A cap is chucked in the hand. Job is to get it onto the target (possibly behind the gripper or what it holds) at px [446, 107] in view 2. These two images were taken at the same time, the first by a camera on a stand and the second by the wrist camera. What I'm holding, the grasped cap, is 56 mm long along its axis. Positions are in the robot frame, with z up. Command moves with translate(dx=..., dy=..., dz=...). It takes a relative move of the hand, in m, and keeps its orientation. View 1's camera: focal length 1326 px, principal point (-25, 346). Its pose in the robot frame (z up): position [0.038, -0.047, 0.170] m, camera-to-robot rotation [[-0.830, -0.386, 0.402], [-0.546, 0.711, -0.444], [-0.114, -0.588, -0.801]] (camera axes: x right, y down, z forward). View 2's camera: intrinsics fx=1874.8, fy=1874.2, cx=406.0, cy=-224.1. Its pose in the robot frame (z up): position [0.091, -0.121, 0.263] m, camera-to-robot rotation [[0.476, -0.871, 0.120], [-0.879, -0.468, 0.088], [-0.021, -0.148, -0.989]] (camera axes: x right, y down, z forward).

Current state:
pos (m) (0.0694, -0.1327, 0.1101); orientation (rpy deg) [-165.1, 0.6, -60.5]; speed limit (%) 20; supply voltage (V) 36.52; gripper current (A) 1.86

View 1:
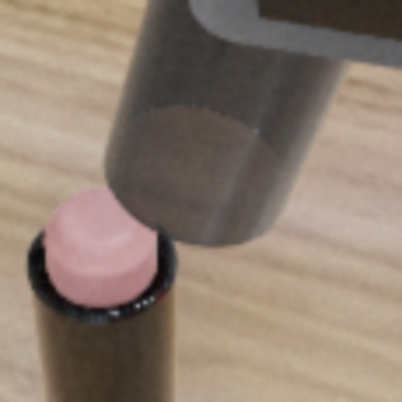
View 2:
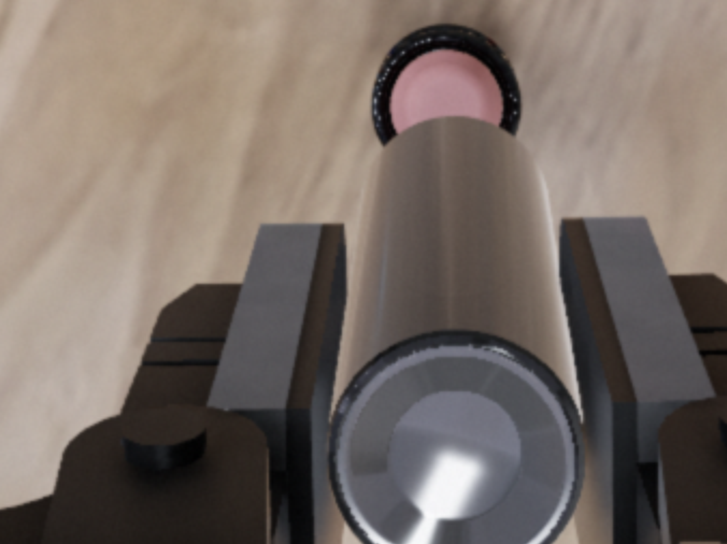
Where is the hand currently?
(0.0694, -0.1327, 0.1101)

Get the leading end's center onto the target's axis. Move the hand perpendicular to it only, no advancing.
translate(dx=0.0081, dy=0.0053, dz=0.0000)
